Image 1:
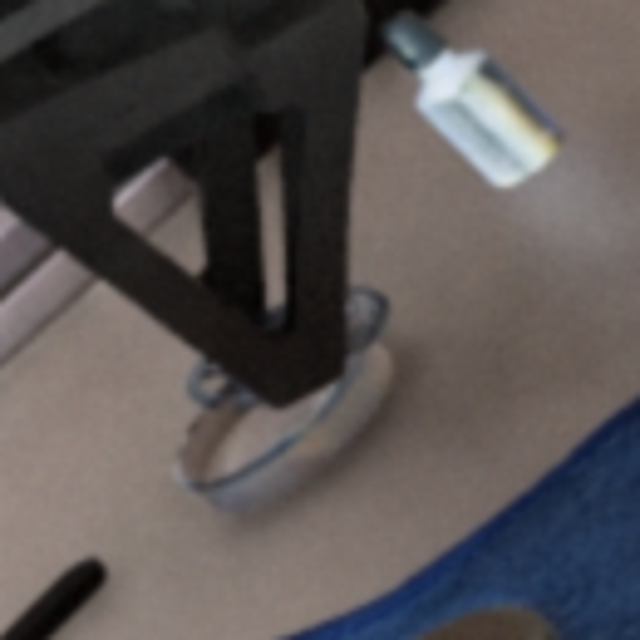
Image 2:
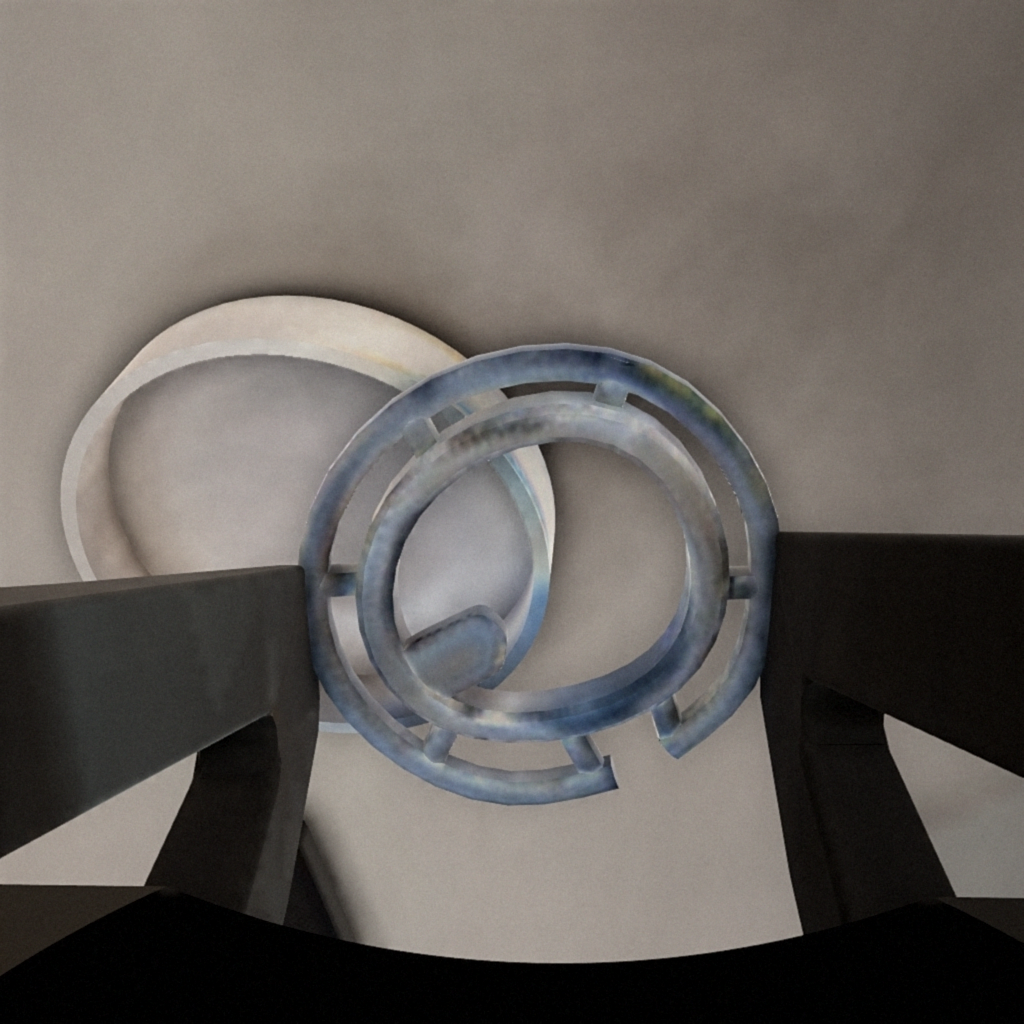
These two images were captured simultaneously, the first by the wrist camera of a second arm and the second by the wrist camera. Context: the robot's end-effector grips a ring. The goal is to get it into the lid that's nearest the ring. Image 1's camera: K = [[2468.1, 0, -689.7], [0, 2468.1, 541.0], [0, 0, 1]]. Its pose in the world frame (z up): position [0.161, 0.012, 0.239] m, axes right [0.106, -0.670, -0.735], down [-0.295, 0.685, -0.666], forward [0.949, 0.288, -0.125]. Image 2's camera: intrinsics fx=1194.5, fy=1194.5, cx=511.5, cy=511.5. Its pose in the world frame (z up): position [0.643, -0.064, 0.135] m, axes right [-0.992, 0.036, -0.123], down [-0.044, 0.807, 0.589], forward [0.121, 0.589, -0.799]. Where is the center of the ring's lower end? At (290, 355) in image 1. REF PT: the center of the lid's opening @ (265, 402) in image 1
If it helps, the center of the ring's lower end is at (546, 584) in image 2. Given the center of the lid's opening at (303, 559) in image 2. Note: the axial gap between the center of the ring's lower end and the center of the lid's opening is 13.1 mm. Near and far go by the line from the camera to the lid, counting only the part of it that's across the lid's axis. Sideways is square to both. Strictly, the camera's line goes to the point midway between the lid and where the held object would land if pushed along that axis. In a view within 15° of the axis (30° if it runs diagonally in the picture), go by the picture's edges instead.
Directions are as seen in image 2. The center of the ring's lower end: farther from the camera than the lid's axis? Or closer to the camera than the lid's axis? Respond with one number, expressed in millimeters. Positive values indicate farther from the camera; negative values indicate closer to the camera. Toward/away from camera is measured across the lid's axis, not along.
-16.4

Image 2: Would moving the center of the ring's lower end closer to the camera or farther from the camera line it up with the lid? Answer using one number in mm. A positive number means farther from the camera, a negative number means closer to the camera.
16.4

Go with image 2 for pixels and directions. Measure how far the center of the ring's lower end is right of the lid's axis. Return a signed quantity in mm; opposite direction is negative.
21.0

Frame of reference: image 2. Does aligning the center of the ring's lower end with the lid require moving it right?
No

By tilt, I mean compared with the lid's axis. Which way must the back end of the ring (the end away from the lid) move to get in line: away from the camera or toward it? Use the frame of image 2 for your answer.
Away from the camera

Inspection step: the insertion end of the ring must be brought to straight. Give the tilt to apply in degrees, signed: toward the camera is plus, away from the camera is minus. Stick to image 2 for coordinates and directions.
14.9°

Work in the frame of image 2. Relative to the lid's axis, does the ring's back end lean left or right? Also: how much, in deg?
1.1 deg right

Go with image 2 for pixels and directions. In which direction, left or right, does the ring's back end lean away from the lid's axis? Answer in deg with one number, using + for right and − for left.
1.1
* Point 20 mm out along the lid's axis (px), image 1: (199, 337)
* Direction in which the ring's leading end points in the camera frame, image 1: [0.56, 0.78, 0.28]
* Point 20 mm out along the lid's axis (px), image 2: (239, 709)
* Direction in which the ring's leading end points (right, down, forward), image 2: [0.03, -0.38, 0.92]
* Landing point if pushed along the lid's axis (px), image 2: (561, 491)
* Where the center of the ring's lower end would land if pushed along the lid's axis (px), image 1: (335, 400)

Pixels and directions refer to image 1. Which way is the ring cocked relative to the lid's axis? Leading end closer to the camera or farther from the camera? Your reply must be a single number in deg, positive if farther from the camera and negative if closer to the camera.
5.4
